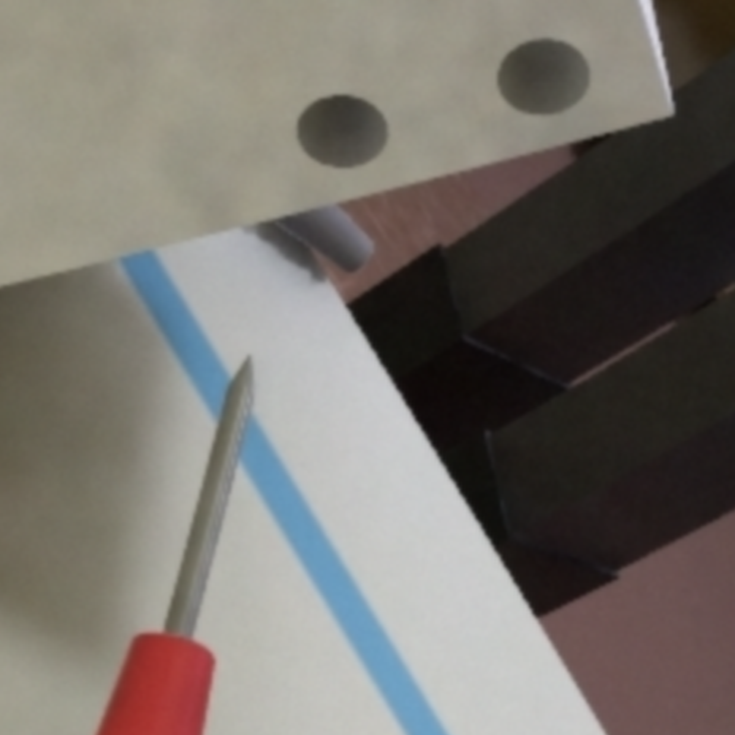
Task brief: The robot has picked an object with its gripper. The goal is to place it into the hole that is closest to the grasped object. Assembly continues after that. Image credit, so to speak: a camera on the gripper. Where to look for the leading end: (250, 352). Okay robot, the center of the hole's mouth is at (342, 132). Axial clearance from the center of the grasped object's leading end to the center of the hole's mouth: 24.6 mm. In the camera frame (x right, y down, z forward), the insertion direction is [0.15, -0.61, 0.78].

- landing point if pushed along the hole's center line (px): (276, 137)
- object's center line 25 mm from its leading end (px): (162, 687)
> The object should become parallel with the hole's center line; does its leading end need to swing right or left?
left
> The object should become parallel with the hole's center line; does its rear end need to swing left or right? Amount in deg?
right, 7 degrees
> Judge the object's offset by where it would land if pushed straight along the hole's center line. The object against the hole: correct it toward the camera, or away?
toward the camera
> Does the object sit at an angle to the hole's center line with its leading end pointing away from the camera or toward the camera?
toward
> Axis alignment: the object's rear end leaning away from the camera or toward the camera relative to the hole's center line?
away
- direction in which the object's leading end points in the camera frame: [0.26, -0.81, 0.53]
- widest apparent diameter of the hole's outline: 92 px
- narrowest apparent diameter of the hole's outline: 72 px
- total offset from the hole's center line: 5.4 mm
